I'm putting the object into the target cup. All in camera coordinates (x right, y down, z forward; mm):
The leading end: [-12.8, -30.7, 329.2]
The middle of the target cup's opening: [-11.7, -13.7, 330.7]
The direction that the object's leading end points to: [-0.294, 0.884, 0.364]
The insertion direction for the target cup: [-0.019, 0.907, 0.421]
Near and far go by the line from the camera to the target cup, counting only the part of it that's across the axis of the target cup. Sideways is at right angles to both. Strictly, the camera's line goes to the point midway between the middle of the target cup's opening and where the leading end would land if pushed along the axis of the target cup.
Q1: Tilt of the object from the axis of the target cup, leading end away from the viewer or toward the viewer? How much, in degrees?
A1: toward, 2°
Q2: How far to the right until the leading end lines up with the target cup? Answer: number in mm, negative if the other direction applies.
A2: 1
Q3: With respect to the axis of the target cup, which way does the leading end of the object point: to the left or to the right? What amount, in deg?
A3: left, 16°
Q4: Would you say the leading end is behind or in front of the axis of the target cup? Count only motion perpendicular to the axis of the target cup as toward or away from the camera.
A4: behind
